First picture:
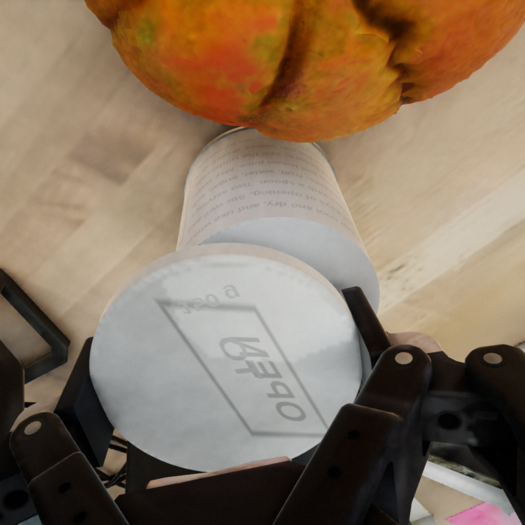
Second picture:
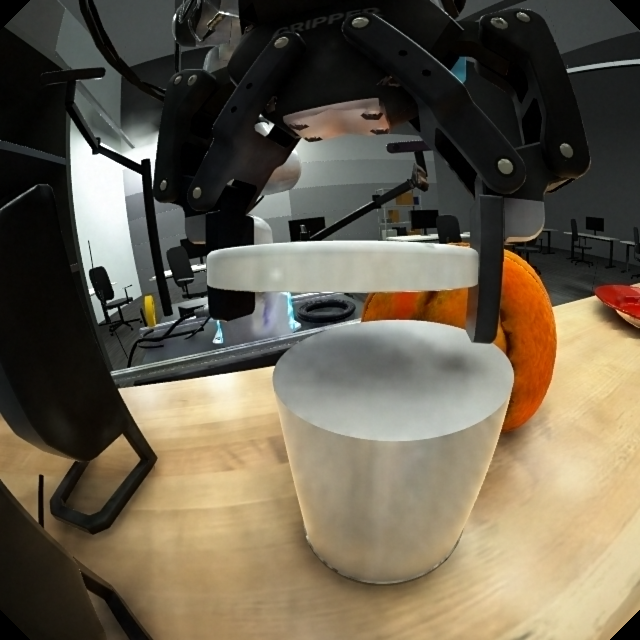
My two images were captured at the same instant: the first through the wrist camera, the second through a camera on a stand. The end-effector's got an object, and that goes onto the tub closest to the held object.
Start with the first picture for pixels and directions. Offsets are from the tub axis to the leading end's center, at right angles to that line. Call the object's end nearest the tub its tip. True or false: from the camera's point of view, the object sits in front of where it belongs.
True
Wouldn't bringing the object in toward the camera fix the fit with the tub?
No
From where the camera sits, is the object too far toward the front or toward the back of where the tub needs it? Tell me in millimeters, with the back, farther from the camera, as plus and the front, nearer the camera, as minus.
-1.3 mm
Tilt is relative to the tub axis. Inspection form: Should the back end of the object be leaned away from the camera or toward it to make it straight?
The back end should be leaned 8° away from the camera.
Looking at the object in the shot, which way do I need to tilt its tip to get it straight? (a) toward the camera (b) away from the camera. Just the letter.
a
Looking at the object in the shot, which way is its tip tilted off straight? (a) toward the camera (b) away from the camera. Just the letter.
b
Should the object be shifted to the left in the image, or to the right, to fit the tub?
It should be shifted to the right.
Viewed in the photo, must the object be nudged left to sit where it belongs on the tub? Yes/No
No
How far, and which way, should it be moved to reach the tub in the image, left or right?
15.9 mm right
